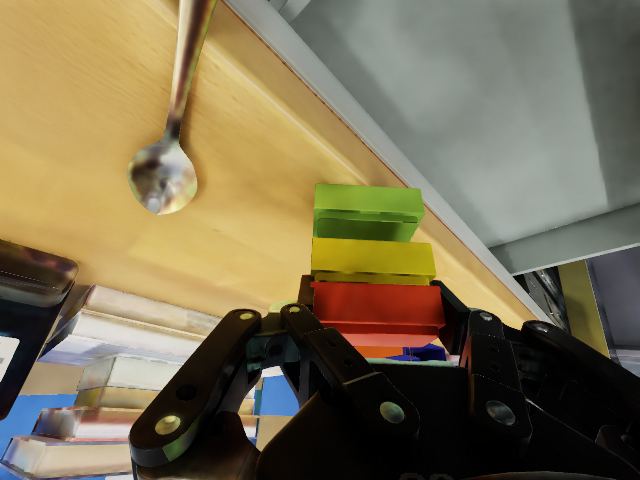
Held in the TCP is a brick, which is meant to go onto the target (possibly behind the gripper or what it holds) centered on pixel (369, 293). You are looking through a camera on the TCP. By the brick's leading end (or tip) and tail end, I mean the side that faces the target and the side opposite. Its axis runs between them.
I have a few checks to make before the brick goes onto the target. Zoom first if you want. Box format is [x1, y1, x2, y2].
[280, 200, 480, 400]
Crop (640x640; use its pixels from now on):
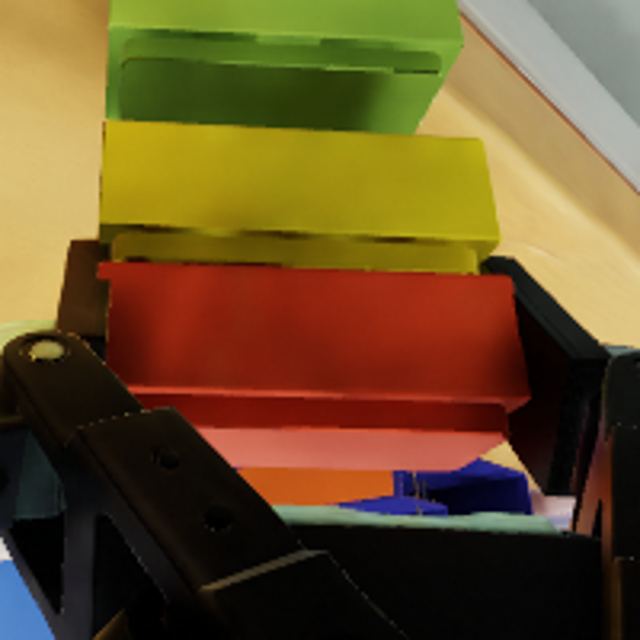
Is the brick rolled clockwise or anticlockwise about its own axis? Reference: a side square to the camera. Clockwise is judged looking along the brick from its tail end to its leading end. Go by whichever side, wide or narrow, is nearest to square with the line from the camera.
Clockwise
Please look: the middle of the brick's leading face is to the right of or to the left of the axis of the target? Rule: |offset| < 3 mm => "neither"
neither
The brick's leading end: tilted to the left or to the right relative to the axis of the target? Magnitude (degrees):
Left, 1°
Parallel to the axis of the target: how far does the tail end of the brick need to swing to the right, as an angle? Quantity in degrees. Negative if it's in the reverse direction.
-1
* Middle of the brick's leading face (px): (287, 303)
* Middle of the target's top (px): (284, 298)
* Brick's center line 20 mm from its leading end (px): (295, 425)
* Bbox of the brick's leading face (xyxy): [94, 259, 512, 339]
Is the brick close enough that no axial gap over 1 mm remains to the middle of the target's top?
Yes
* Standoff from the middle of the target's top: 0.9 mm
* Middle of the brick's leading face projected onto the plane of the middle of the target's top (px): (286, 298)
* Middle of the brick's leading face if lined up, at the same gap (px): (285, 303)
